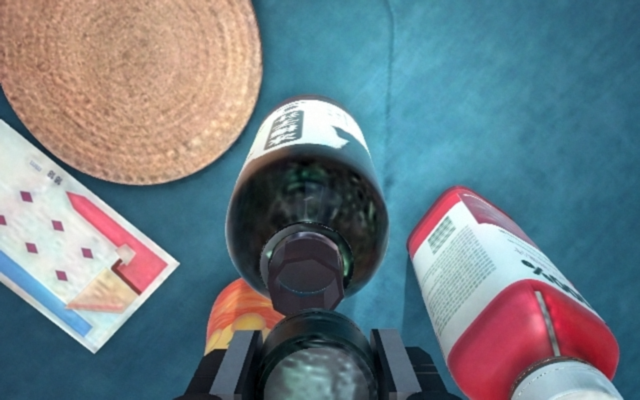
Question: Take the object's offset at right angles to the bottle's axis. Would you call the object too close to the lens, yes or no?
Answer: No
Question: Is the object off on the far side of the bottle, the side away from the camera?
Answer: Yes
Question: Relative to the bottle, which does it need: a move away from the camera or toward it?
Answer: toward
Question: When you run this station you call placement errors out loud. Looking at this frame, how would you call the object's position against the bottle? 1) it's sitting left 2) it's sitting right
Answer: 2
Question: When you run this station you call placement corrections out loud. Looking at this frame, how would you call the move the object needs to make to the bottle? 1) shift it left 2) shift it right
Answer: 1
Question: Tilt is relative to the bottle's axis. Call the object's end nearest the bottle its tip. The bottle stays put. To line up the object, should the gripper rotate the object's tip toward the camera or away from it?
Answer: Rotate the tip 9° toward the camera.
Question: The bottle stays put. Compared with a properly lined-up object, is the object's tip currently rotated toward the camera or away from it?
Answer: The tip is rotated 9° away from the camera.
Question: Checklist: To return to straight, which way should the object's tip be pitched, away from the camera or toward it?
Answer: The tip should be pitched 9° toward the camera.
